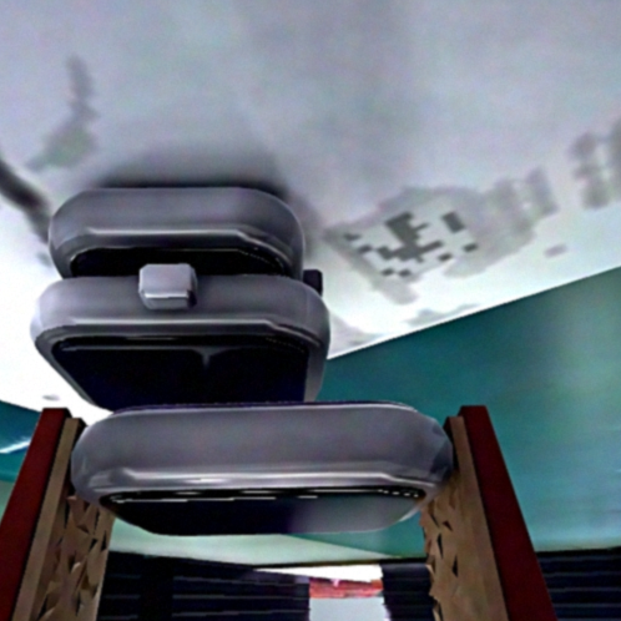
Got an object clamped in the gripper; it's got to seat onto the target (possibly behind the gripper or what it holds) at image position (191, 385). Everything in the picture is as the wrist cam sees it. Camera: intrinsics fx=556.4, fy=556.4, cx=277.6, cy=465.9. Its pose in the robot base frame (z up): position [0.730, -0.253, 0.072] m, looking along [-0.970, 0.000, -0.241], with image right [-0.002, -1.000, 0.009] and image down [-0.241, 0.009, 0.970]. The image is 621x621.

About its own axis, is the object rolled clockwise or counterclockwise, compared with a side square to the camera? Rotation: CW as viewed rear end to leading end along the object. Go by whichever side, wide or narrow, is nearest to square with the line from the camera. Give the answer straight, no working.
Counterclockwise
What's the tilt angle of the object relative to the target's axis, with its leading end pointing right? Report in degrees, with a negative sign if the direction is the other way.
0
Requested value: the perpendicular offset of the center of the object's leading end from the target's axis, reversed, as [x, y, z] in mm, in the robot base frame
[-13.6, 14.2, 0.0]
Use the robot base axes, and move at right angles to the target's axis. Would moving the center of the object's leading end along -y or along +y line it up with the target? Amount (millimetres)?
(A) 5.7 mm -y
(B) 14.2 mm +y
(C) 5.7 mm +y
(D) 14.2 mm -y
B
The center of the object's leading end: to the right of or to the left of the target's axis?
Right
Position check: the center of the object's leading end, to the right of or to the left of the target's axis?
Right
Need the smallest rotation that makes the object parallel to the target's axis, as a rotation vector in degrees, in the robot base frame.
[-1, -1, 0]
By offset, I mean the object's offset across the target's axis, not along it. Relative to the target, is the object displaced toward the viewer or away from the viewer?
Toward the viewer
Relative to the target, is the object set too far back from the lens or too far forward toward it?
Too far forward toward the lens, 15.0 mm.
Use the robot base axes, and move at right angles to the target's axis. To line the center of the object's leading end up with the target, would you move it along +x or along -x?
-x
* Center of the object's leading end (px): (264, 432)
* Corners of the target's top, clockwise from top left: (32, 341), (314, 339), (304, 416), (104, 418)
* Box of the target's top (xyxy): [32, 339, 314, 418]
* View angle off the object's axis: 72°
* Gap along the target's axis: 13.7 mm
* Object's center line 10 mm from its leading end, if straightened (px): (265, 494)
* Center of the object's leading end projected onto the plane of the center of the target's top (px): (264, 353)
